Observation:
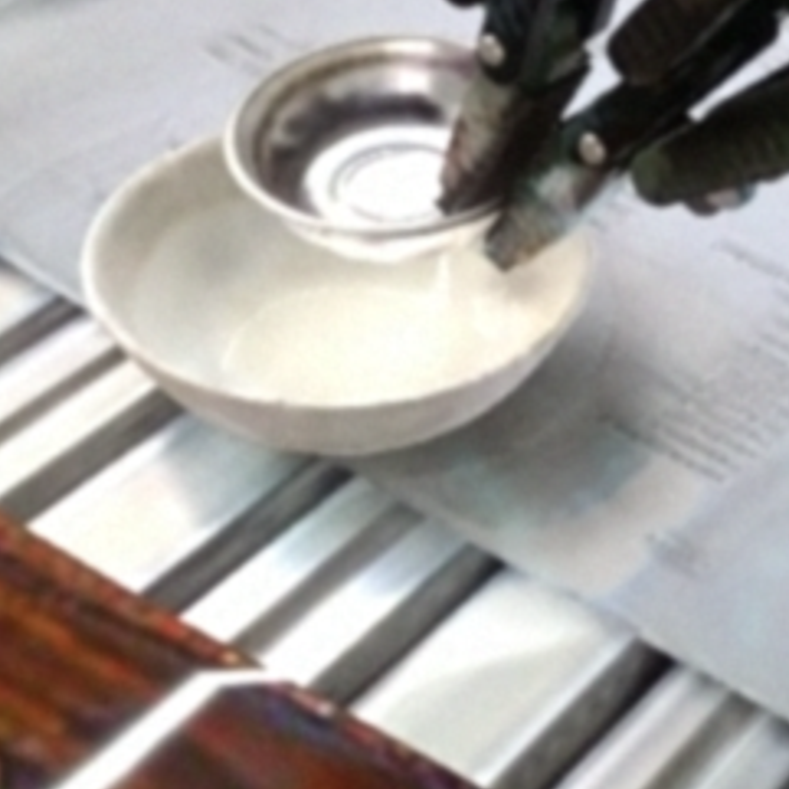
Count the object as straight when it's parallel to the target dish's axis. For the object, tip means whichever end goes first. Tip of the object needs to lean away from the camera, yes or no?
No

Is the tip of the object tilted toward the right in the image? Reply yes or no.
yes

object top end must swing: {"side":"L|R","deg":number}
{"side":"R","deg":3}

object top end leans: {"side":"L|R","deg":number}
{"side":"L","deg":3}

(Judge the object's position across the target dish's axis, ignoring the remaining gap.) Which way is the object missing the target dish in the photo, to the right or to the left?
It's missing it to the right.

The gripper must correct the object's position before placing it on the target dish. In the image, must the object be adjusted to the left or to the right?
To the left
